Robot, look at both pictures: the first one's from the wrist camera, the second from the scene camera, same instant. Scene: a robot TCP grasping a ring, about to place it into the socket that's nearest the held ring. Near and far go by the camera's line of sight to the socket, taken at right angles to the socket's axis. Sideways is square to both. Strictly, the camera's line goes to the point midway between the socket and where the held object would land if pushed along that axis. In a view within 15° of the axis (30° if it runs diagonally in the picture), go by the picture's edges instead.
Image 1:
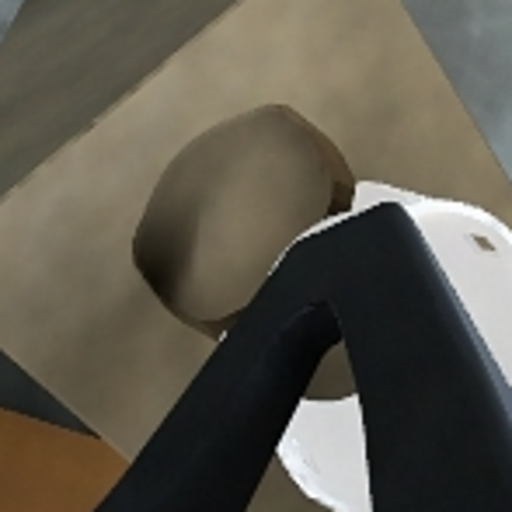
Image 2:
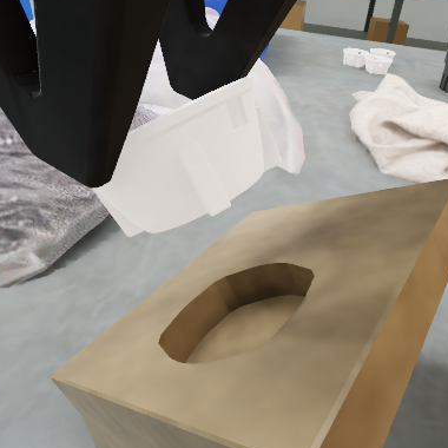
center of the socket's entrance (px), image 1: [256, 226]
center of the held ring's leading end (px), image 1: [345, 312]
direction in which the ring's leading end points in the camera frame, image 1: [-0.55, -0.15, 0.82]
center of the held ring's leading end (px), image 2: [205, 199]
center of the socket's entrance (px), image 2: [235, 306]
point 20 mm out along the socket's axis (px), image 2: [195, 230]
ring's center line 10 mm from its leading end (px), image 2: [181, 155]
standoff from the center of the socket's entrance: 24.7 mm
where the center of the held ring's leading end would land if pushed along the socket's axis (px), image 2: [253, 292]
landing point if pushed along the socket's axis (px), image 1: [267, 254]

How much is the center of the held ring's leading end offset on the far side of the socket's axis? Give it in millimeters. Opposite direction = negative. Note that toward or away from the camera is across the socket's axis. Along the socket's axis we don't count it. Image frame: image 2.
1.9

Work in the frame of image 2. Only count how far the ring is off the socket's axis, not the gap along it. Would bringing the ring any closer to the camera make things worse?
No

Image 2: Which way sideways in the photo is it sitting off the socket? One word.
right

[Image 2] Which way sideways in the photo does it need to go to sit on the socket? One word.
left

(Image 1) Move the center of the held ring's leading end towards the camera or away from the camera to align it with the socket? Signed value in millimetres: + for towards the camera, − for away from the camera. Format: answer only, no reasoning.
4.6

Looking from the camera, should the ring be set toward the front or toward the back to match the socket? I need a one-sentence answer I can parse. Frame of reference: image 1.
It should be set toward the front.
